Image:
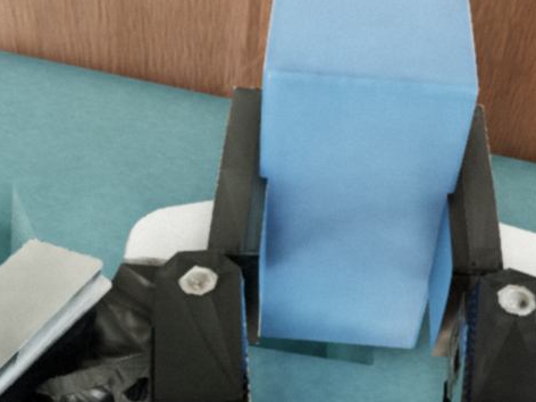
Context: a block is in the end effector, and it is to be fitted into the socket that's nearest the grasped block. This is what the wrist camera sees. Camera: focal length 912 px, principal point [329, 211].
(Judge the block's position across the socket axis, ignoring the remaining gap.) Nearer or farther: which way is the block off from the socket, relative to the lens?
Farther

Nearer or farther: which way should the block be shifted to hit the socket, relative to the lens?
Nearer

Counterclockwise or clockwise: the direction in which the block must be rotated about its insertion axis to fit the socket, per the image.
counterclockwise

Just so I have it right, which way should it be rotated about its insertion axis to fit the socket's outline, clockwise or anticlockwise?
Anticlockwise

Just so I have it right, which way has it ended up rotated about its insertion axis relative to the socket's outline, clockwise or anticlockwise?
Clockwise

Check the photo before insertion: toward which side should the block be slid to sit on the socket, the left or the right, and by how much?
The left, 6.9 mm

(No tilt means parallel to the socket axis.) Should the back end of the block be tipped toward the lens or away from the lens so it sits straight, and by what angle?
Away from the lens, 3.4°

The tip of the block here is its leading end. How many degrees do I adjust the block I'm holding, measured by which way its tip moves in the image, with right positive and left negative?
-10.5°

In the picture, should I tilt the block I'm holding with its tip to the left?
Yes
